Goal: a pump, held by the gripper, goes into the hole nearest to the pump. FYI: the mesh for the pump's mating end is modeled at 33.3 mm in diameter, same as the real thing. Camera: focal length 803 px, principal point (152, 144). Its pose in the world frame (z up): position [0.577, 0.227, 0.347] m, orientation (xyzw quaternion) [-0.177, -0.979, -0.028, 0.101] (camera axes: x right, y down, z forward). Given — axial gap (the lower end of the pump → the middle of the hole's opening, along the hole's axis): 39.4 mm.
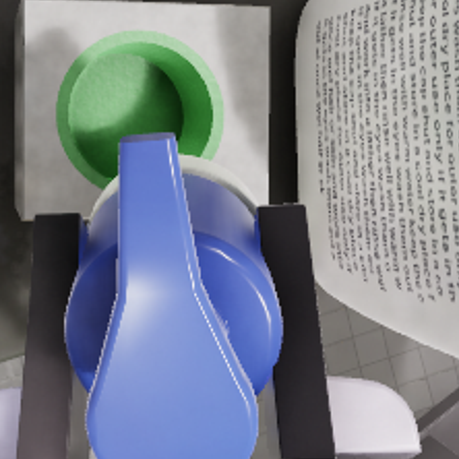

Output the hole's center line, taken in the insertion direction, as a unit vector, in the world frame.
[0.00, 0.00, -1.00]
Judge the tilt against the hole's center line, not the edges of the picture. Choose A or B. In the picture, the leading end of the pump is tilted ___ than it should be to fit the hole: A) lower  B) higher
B
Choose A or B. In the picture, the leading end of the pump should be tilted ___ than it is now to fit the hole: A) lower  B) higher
A
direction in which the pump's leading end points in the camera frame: [0.03, -0.24, 0.97]
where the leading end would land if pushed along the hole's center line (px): (137, 215)
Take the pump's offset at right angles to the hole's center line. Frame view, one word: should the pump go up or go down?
up
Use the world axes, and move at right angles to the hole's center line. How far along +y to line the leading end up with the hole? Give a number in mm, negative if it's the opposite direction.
-21.7
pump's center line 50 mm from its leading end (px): (176, 375)
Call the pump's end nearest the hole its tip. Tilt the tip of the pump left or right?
Left
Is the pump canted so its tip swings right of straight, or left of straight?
Right
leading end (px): (177, 237)
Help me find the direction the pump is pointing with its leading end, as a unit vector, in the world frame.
[-0.30, -0.12, -0.95]
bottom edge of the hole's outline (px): (142, 188)
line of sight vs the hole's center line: 11 degrees
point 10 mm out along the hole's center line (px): (150, 114)
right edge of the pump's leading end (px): (266, 242)
